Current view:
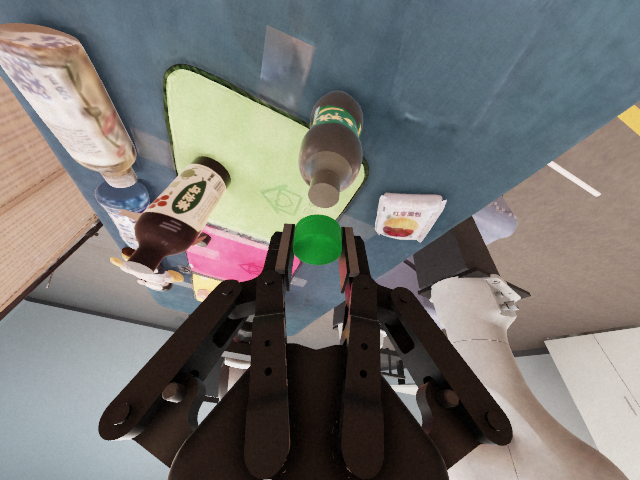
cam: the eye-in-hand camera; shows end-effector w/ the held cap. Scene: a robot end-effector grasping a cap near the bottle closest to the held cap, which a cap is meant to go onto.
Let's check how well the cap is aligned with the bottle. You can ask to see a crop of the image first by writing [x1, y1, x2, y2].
[250, 150, 390, 290]
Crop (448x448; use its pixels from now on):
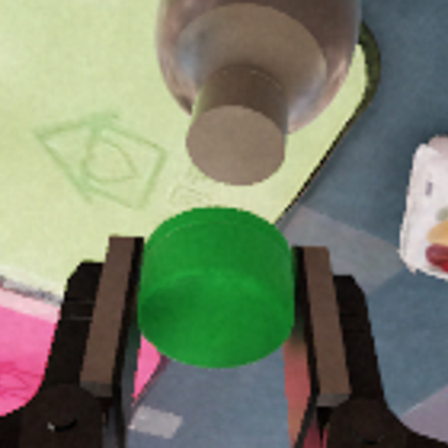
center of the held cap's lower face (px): (217, 260)
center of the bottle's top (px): (235, 148)
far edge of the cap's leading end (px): (209, 307)
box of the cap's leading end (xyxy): [143, 203, 292, 308]
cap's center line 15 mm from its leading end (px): (216, 316)
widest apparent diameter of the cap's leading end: 149 px
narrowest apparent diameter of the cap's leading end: 104 px
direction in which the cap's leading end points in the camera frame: [0.01, -0.74, 0.67]
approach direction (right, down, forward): [0.12, -0.78, 0.62]
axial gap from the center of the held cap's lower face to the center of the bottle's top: 43 mm
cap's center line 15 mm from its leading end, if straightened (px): (207, 318)
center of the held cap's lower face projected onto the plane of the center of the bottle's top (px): (240, 128)
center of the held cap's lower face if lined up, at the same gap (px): (212, 279)
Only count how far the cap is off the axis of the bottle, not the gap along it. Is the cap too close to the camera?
Yes.
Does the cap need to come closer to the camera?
No.
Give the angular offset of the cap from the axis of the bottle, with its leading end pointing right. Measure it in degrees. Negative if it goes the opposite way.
-6
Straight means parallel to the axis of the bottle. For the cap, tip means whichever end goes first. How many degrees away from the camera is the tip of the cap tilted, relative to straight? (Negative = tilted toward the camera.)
4°
